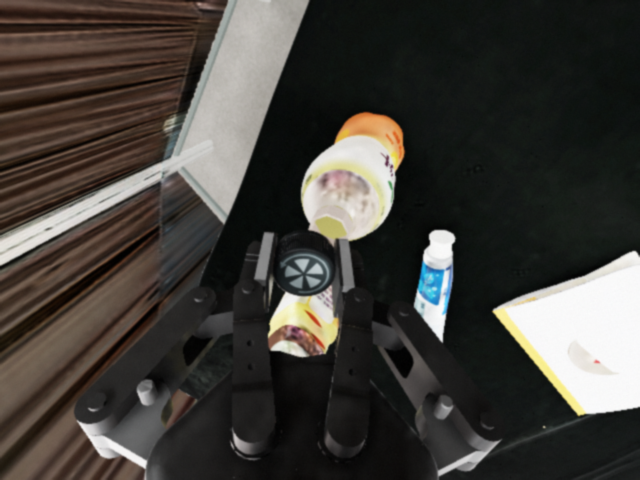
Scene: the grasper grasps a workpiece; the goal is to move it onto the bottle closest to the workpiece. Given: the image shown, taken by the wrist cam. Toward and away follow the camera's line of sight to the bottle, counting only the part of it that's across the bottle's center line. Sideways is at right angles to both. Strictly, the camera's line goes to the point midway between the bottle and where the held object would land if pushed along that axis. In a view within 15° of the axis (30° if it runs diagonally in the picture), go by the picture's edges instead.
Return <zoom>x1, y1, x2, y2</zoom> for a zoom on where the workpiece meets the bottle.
<zoom>260, 190, 370, 300</zoom>
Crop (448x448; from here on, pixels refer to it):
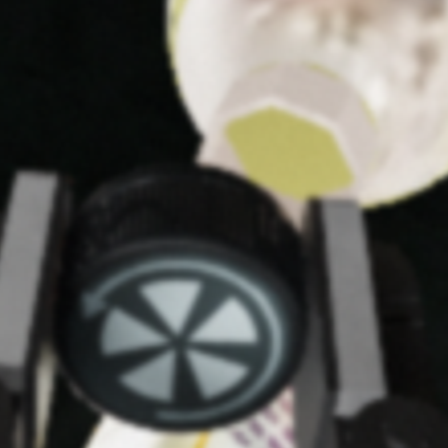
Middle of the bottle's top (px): (278, 176)
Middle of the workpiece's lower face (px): (182, 264)
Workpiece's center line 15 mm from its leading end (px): (179, 336)
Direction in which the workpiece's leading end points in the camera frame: [-0.01, -0.55, 0.84]
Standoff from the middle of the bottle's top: 28.5 mm
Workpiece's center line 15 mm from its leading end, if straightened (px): (146, 330)
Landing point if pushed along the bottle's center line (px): (239, 161)
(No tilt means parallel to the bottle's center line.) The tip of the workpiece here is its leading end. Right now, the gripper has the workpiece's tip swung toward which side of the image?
Left
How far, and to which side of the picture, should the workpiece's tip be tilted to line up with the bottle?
14.9° to the right
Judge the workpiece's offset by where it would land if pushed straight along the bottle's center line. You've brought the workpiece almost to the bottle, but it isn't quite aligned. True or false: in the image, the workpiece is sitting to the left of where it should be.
True
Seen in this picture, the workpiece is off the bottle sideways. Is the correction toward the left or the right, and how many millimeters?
Toward the right, 6.1 mm
